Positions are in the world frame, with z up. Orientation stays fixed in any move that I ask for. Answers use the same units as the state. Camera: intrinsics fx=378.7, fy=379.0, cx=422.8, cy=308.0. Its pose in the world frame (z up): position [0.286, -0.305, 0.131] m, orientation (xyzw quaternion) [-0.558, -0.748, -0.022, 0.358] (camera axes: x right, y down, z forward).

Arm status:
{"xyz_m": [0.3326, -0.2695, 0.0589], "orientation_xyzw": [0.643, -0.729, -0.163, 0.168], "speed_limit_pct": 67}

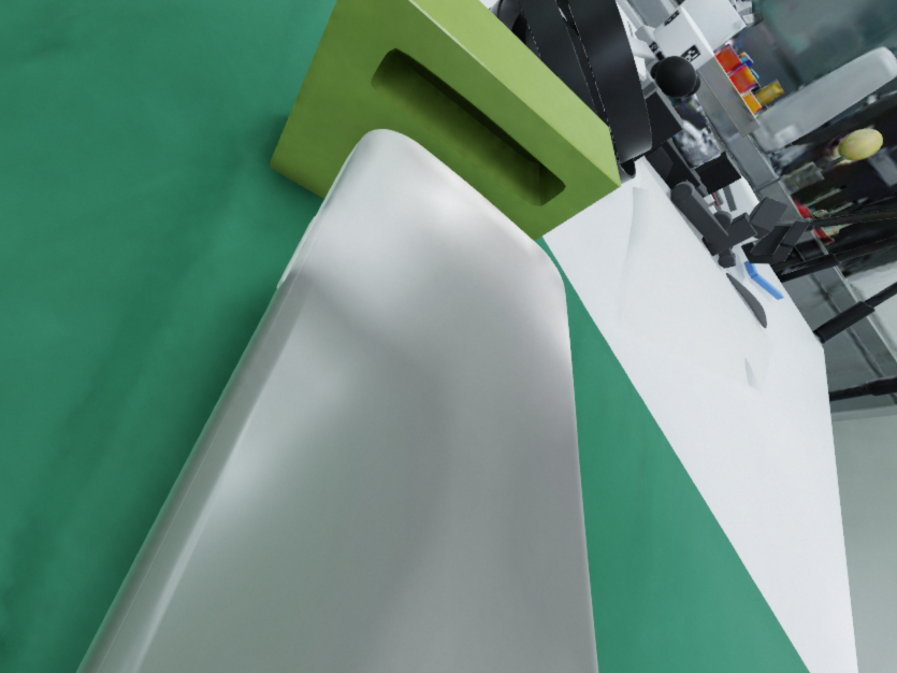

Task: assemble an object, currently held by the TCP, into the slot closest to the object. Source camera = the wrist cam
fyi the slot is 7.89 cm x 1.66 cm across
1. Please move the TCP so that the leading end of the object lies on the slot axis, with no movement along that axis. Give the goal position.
[0.3326, -0.2681, 0.0577]
